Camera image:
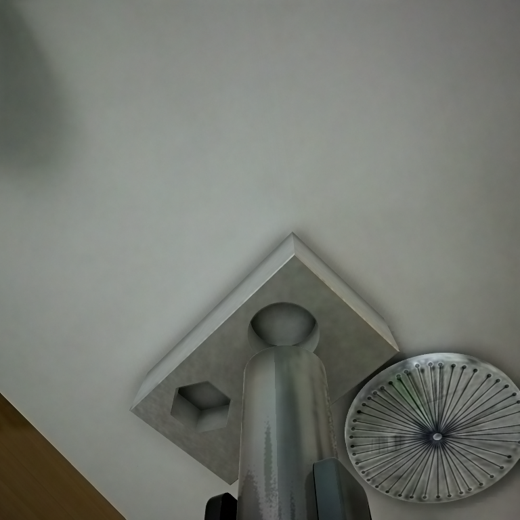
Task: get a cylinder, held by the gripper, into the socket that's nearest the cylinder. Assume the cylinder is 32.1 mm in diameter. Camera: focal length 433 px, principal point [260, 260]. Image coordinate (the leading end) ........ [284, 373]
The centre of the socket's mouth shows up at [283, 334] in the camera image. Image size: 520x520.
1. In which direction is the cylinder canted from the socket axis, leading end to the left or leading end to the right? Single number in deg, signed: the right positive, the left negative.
-1
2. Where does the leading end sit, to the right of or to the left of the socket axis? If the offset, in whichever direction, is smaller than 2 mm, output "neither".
neither
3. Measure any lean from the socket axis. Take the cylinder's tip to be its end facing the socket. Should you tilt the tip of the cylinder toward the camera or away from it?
away
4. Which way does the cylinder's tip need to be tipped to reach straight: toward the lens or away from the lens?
Away from the lens, by 13°.
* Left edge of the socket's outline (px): [247, 335]
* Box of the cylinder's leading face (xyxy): [244, 344, 325, 400]
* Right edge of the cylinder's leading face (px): [325, 372]
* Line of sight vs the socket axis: 30°
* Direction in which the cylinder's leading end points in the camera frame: [0.01, -0.55, 0.84]
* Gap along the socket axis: 0.0313 m
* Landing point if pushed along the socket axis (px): [283, 334]
